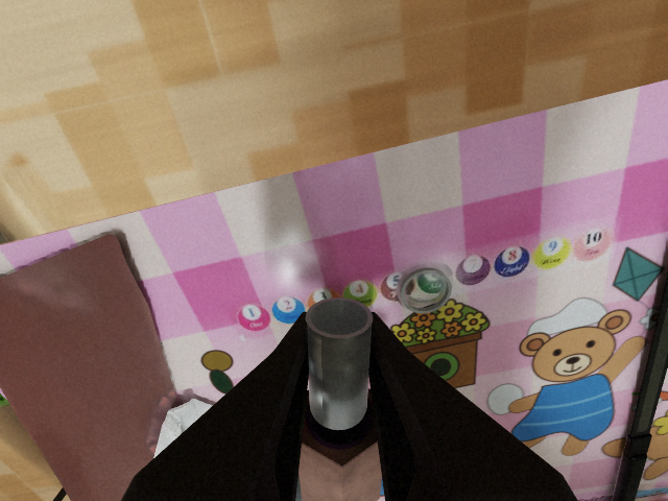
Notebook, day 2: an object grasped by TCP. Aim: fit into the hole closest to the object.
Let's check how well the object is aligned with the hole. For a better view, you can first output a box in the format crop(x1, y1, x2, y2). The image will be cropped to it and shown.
crop(270, 280, 450, 460)
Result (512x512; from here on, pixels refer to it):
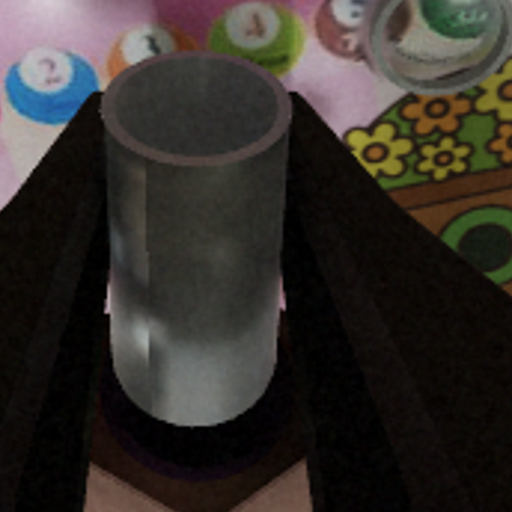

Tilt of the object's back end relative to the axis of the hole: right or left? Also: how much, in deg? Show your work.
Leading end at [193, 346]
30 mm back along its center line: [195, 199]
If it were straight, that would be at [192, 201]
The difference has a component of 3.0 px right
At about 6.93 px/mm, that's 3.0 / 6.93 = 0.4 mm
Its back end leans asin(0.4 / 30) = 1° that way, so its leading end points left
So: Right, 1°

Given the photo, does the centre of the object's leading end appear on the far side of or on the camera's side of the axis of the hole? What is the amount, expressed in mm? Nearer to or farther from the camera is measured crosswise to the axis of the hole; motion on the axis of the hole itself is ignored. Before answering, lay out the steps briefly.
Leading end at [193, 346], hole at [196, 378]
Gap along the axis ≈ 3.4 mm
Pushed straight in, it lands at [194, 360]
Its miss has a component of 17.9 px away from the camera
Scale that way ≈ 5.84 px/mm
Offset = 17.9 / 5.84 = 3.1 mm
So: Far side, 3.1 mm

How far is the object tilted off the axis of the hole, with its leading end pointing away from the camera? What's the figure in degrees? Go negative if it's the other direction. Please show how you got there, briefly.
Leading end at [193, 346]
30 mm back along its center line: [195, 199]
If it were straight, that would be at [192, 201]
The difference has a component of 2.4 px away from the camera
At about 5.05 px/mm, that's 2.4 / 5.05 = 0.5 mm
Its back end leans asin(0.5 / 30) = 1° that way, so its leading end points towards the camera
So: -1
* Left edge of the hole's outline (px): [112, 379]
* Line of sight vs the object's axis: 38°
